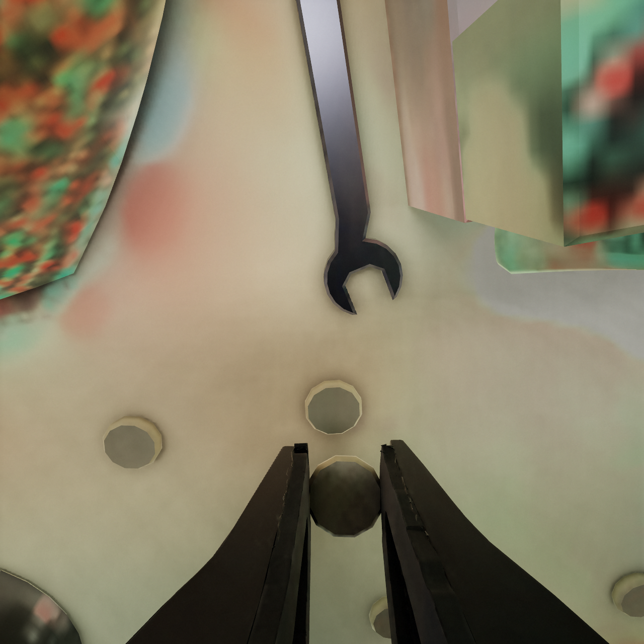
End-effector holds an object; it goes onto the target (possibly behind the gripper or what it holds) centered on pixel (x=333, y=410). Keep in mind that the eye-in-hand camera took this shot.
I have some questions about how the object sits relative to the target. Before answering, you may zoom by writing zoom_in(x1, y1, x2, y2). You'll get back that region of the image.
zoom_in(200, 320, 440, 560)
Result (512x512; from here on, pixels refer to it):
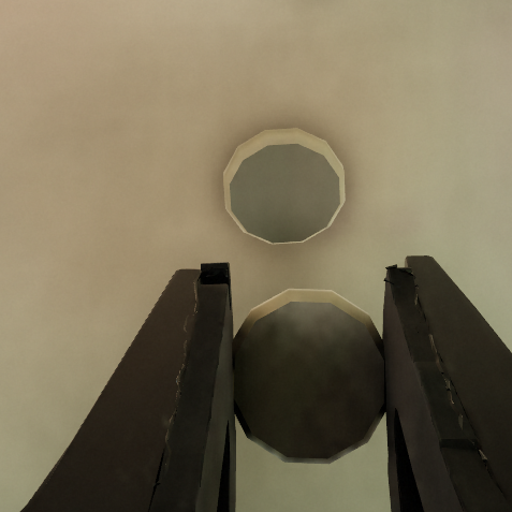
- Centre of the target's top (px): x=285, y=194
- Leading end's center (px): x=307, y=368
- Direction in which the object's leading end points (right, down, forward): [0.02, 0.13, 0.99]
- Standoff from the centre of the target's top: 32.1 mm
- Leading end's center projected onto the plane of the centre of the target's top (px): x=288, y=207
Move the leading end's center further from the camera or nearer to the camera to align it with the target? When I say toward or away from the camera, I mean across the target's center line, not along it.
Nearer
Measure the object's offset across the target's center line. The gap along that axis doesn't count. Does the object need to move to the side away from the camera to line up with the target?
No
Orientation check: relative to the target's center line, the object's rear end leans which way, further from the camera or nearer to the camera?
Nearer
